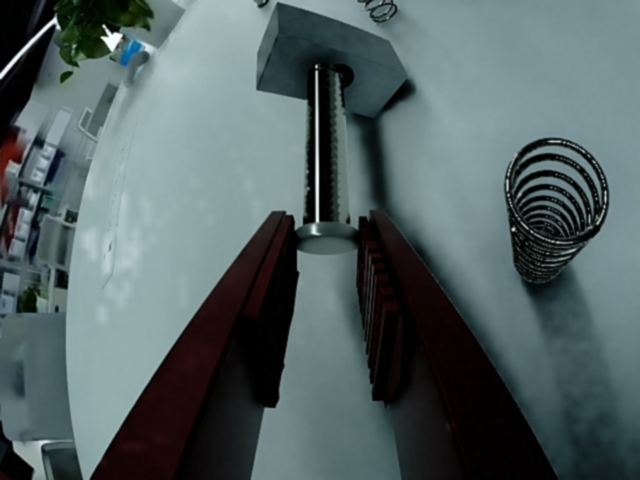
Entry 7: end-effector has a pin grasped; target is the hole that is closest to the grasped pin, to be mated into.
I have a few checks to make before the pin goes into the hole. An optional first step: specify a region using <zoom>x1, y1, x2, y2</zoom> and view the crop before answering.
<zoom>250, 20, 400, 170</zoom>
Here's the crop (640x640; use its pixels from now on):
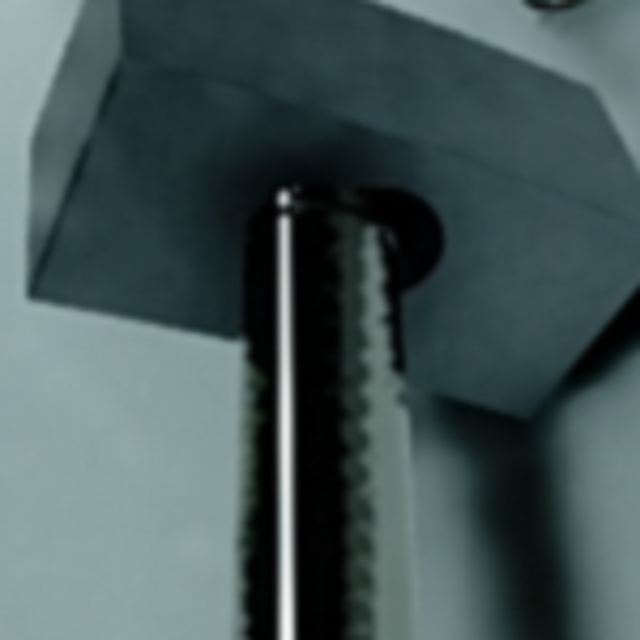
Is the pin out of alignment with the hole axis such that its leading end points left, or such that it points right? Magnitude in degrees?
right, 8 degrees
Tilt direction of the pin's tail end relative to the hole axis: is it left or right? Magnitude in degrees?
left, 8 degrees
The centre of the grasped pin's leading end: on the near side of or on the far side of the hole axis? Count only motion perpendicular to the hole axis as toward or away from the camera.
near side
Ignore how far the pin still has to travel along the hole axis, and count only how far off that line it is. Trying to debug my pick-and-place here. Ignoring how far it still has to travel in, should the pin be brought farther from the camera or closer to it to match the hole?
Farther
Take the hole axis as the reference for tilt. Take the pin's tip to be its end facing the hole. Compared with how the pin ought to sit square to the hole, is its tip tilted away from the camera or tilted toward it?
Toward it
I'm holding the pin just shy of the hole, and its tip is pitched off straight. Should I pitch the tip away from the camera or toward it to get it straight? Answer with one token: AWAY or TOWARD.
AWAY
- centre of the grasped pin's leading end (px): [320, 238]
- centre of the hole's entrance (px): [370, 246]
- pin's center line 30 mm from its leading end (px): [324, 535]
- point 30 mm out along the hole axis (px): [439, 511]
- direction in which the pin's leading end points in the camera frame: [0.00, -0.95, 0.30]
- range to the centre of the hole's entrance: 11.0 cm
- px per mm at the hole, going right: 12.1
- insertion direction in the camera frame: [-0.12, -0.92, 0.36]
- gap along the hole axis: 2.5 mm
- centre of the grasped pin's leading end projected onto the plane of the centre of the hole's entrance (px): [316, 220]
